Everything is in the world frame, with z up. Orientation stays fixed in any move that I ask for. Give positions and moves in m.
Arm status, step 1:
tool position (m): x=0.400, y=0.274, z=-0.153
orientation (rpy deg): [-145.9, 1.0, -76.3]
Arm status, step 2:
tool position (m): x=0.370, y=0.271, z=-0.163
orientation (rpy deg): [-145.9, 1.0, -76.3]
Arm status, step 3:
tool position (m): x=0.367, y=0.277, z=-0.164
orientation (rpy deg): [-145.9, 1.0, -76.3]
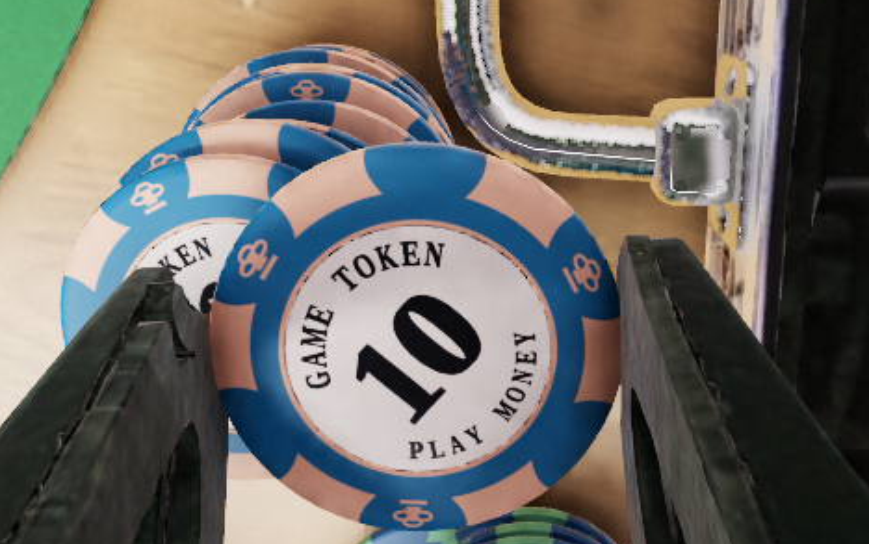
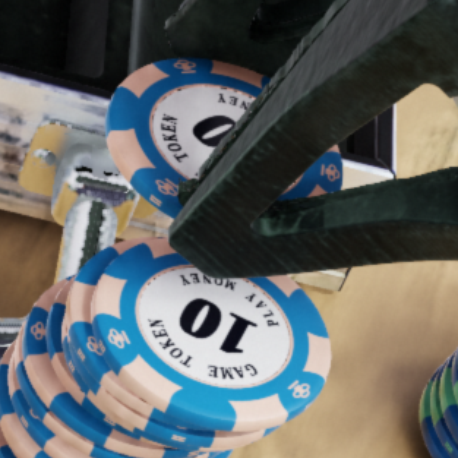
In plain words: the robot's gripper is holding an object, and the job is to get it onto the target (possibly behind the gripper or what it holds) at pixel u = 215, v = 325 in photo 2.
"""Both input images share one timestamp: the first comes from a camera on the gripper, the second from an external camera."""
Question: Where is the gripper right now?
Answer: x=0.367, y=0.277, z=-0.164
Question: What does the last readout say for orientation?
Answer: [-145.9, 1.0, -76.3]
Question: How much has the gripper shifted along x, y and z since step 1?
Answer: x=-0.033, y=0.003, z=-0.011
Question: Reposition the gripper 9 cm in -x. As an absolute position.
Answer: x=0.277, y=0.277, z=-0.164
